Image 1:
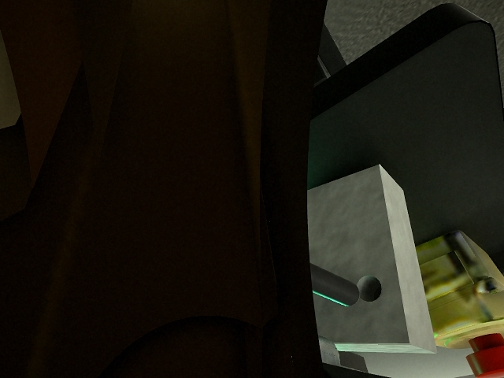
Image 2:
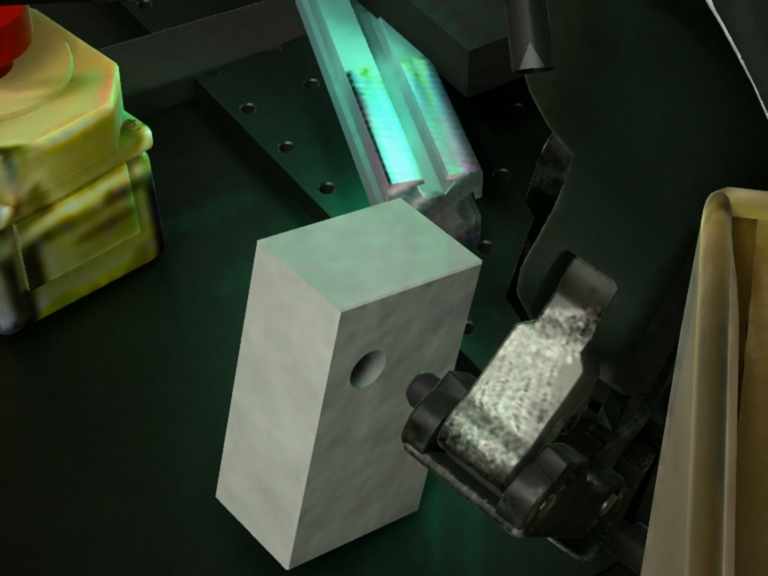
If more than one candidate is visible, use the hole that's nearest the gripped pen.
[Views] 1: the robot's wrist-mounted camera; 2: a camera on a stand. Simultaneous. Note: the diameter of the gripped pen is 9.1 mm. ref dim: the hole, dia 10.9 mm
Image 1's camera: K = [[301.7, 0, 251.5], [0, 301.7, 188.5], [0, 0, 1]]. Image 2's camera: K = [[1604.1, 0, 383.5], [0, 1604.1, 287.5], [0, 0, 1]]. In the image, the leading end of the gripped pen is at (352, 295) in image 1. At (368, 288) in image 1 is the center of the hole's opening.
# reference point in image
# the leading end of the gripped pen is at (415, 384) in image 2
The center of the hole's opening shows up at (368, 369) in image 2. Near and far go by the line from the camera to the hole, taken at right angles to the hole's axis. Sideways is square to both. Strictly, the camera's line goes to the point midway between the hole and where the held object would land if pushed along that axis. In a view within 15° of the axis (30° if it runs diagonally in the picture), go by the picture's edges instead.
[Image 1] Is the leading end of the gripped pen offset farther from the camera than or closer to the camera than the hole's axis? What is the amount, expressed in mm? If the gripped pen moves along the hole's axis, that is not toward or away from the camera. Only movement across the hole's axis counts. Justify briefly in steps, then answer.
Image 1: leading end at (352, 295), hole at (368, 288)
Image 2: leading end at (415, 384), hole at (368, 369)
Let g be the gap along the axis, d the offset away from image 1's camera, and s the offset downward in image 1
s ≈ 5.4 mm
In image 1 it looks 4.1 mm out along the axis: 0.46 g + 0.89 d - 0.04 s = 4.1
In image 2 it looks 10.4 mm out along the axis: 0.84 g + 0.52 d - 0.14 s = 10.4
Solving: g = 15.1 mm, d = -3.0 mm
Final answer: closer, 3.0 mm

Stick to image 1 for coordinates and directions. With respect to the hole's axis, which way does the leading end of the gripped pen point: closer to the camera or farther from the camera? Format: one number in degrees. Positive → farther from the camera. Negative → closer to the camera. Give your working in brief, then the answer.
If it were straight, the gripped pen would be seen about 29° from end-on
It's seen about 42° from end-on
Its tail end leans 42 - 29 = 13° farther from the camera, so its leading end points closer to the camera
Final answer: -13

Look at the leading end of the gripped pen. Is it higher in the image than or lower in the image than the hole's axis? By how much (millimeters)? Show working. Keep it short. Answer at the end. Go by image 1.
Leading end at (352, 295), hole at (368, 288)
Gap along the axis ≈ 15.0 mm
Pushed straight in, it lands at (369, 303)
Its miss has a component of 13.1 px down in the image
Scale that way ≈ 2.41 px/mm
Offset = 13.1 / 2.41 = 5.4 mm
Final answer: lower, 5.4 mm
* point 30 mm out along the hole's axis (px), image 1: (331, 269)
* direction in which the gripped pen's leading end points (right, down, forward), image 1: [0.80, 0.43, 0.40]
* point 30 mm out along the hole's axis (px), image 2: (452, 443)
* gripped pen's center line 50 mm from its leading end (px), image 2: (591, 513)
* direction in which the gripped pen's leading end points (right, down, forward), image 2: [-0.76, -0.54, 0.37]
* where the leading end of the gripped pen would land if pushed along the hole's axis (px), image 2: (373, 348)
